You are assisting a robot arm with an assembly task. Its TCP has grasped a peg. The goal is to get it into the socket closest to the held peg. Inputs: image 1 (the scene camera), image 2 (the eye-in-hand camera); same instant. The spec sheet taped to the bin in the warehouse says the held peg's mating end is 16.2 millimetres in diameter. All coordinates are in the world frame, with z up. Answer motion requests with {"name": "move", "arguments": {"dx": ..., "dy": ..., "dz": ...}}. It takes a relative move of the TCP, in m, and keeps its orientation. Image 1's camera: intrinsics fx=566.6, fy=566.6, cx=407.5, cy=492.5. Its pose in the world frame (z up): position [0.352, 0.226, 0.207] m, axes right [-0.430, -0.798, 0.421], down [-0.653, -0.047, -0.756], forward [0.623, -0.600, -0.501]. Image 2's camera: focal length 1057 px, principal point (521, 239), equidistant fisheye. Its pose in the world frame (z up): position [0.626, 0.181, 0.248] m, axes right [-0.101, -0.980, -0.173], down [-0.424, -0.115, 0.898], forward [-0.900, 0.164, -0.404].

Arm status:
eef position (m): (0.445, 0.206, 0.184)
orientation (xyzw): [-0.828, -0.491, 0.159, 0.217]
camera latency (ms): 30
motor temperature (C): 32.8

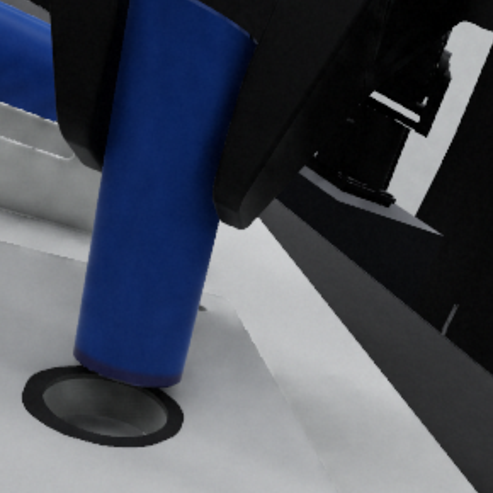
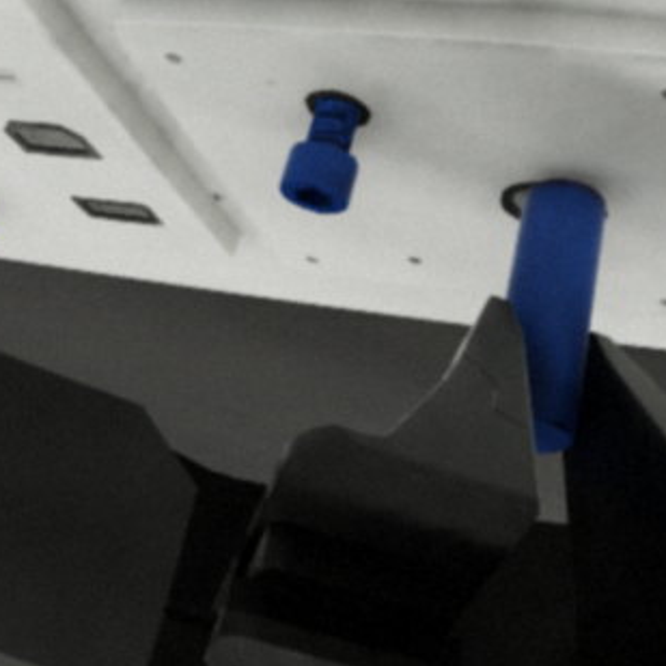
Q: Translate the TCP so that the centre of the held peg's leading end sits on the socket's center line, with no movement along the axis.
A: {"name": "move", "arguments": {"dx": -0.008, "dy": 0.003, "dz": 0.000}}
